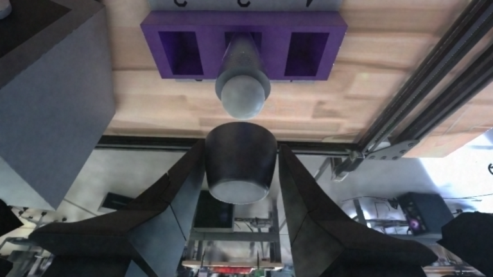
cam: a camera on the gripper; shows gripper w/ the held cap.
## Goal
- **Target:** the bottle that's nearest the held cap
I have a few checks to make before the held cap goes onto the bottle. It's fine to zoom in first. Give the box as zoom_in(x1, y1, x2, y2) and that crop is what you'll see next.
zoom_in(190, 60, 340, 210)
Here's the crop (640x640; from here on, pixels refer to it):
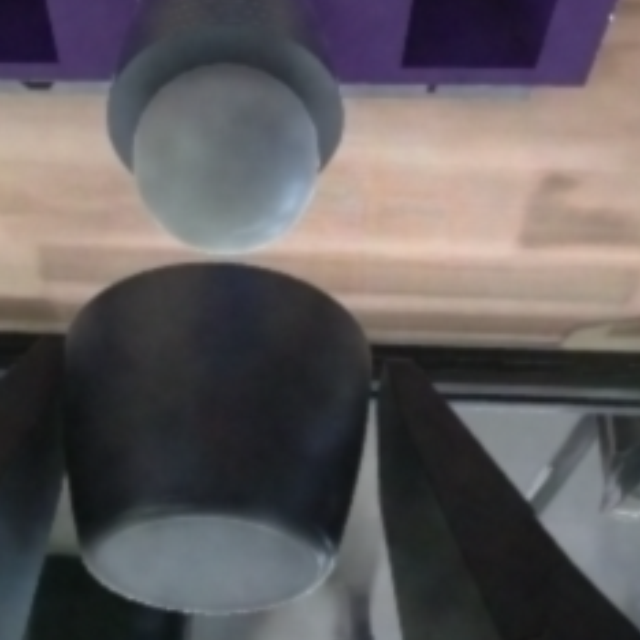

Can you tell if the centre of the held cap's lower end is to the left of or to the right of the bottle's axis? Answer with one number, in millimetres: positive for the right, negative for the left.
0.2

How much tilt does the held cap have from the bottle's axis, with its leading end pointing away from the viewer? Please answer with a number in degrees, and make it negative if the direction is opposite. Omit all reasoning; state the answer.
3

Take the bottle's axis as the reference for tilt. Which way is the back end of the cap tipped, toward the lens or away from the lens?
Toward the lens

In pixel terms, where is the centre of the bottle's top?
[223, 227]

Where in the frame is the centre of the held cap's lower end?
[218, 368]

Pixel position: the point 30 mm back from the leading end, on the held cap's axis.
[206, 559]

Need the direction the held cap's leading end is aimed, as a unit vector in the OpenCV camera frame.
[0.03, -0.76, 0.65]

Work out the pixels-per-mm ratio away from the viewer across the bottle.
4.2

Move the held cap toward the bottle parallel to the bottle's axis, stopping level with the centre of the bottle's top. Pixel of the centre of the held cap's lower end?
[224, 228]

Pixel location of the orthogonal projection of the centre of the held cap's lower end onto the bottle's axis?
[216, 368]
